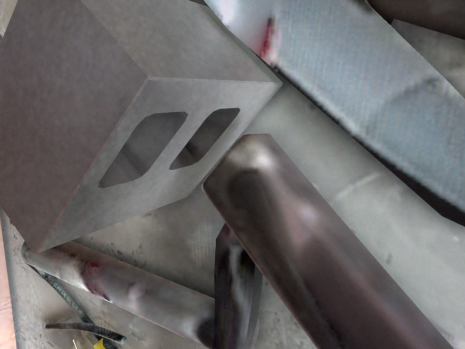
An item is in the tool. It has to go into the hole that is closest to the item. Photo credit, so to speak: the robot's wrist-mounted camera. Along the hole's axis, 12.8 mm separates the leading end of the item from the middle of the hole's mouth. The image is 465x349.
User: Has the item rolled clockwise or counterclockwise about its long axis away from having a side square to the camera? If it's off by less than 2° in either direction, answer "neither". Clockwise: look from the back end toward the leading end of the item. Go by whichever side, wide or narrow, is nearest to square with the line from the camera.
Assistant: counterclockwise

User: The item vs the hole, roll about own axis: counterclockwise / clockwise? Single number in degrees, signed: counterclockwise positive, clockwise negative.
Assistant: 0.5

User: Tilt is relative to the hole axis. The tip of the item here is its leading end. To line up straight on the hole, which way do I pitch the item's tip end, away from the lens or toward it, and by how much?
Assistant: Toward the lens, 7.3°

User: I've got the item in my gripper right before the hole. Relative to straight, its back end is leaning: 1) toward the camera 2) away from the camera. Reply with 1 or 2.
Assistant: 1

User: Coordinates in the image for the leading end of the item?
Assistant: [233, 158]

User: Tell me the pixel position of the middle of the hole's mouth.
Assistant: [204, 139]

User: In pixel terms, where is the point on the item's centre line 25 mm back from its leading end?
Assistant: [274, 208]

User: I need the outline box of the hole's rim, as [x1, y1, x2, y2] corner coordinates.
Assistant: [164, 107, 244, 172]

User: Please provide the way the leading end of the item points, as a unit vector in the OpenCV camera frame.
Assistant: [-0.59, -0.74, 0.34]

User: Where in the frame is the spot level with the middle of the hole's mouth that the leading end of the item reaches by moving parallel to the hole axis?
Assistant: [212, 134]
